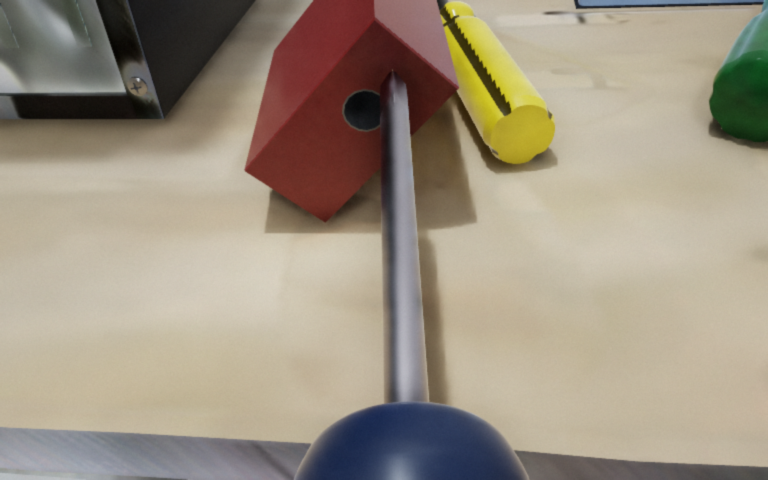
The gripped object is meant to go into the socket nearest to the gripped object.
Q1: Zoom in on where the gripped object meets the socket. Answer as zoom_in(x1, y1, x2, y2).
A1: zoom_in(290, 0, 500, 210)
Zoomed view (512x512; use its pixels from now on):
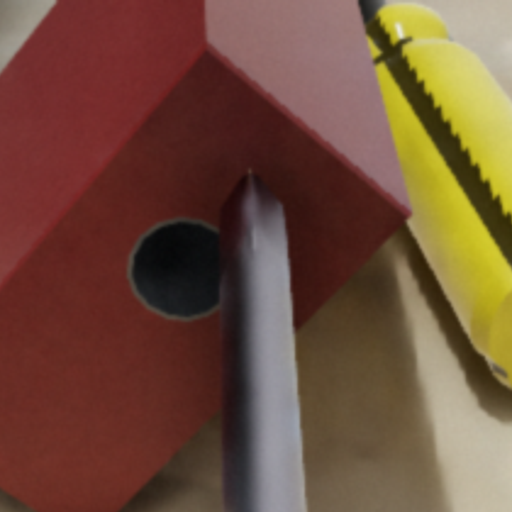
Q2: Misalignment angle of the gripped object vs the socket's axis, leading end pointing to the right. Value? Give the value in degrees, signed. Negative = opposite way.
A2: 1
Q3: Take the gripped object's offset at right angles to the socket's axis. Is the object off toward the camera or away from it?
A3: toward
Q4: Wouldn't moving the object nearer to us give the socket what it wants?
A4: No
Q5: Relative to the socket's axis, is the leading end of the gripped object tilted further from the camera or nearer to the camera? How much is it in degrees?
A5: 4° nearer
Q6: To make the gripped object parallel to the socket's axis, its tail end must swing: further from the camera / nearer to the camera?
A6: nearer
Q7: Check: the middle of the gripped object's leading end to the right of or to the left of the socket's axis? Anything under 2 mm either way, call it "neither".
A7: right
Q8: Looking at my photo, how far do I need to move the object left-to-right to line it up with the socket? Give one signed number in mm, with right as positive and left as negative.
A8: -5 mm
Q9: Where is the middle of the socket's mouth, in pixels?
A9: (184, 270)
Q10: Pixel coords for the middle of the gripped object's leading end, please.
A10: (250, 175)
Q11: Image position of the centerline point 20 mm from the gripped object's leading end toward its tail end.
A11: (255, 331)
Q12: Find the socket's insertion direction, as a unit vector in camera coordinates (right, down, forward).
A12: [-0.03, -0.62, 0.78]
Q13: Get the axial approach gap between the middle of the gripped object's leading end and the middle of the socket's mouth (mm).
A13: 1
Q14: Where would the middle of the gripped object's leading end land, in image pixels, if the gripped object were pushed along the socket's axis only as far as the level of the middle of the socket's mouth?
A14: (249, 170)
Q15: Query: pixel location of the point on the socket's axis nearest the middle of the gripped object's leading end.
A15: (184, 276)
